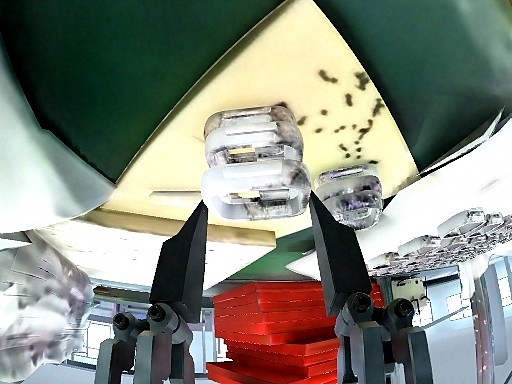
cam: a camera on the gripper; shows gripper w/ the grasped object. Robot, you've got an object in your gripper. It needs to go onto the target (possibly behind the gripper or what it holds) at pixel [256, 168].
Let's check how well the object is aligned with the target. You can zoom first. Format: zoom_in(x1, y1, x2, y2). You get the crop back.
zoom_in(130, 100, 300, 270)
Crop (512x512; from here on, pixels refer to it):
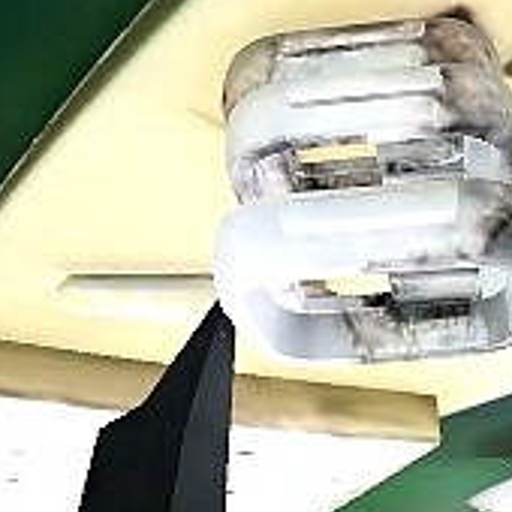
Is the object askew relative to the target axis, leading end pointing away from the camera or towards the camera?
towards
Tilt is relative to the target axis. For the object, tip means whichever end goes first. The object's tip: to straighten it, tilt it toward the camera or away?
Away, by 4°.
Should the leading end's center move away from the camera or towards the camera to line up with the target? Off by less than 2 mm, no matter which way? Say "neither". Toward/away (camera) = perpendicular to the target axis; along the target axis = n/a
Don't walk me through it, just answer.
neither
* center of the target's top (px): [380, 206]
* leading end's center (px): [383, 254]
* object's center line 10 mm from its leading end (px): [385, 311]
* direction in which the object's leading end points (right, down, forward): [-0.04, -0.90, 0.42]
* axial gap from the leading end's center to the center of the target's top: 10.2 mm
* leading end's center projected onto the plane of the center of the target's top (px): [380, 203]
